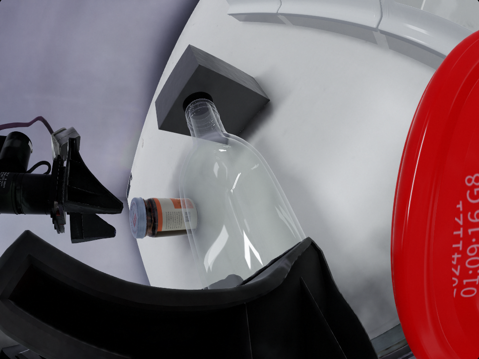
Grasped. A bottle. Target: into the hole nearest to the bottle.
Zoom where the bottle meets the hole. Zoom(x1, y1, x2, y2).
zoom(130, 50, 290, 210)
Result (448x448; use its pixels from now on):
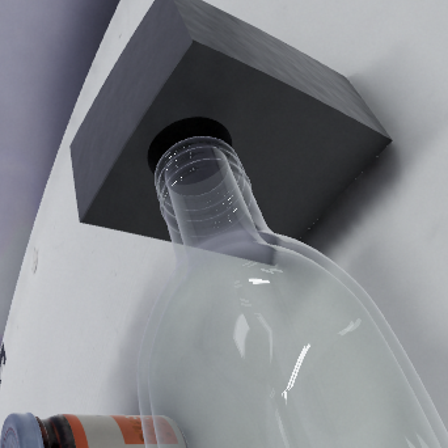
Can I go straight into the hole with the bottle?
Not yet. Swing the bottle's tail end 4.5° away from the viewer, pivoting on its leading end. Then guide it straight in.
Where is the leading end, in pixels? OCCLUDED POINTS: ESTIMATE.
(196, 169)
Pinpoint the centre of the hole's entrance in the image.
(190, 152)
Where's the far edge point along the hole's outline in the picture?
(200, 181)
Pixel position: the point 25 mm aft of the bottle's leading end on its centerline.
(212, 215)
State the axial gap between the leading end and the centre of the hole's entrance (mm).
10.3 mm
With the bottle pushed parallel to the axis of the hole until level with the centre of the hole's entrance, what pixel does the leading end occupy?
(189, 152)
